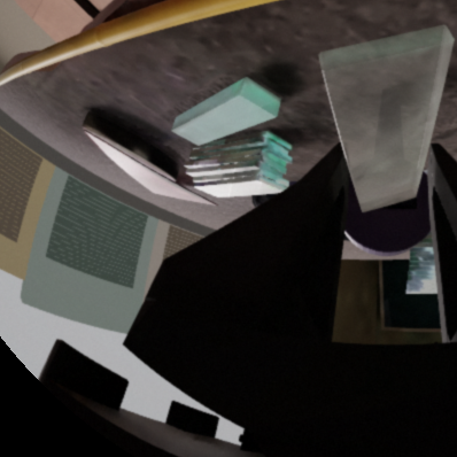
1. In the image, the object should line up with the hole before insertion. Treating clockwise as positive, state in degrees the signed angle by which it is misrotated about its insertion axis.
-18°

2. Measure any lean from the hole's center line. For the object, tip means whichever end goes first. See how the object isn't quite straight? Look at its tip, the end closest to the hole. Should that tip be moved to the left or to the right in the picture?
Left

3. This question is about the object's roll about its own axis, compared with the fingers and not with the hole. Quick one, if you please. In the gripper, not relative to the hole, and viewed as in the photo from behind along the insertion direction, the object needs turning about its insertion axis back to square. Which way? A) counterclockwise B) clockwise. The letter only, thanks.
B
